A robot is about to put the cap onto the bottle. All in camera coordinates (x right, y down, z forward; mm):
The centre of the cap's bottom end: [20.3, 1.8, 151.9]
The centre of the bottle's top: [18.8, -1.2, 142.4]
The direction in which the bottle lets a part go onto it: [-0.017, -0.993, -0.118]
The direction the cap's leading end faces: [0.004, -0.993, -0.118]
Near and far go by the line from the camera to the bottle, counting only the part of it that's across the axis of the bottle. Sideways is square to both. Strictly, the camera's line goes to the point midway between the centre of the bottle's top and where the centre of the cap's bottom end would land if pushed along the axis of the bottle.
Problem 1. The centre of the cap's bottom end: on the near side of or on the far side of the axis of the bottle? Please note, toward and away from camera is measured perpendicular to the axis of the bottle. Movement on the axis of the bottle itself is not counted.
far side
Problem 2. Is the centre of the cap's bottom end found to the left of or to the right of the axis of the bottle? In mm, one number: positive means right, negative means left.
0
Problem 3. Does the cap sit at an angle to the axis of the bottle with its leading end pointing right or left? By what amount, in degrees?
right, 1 deg
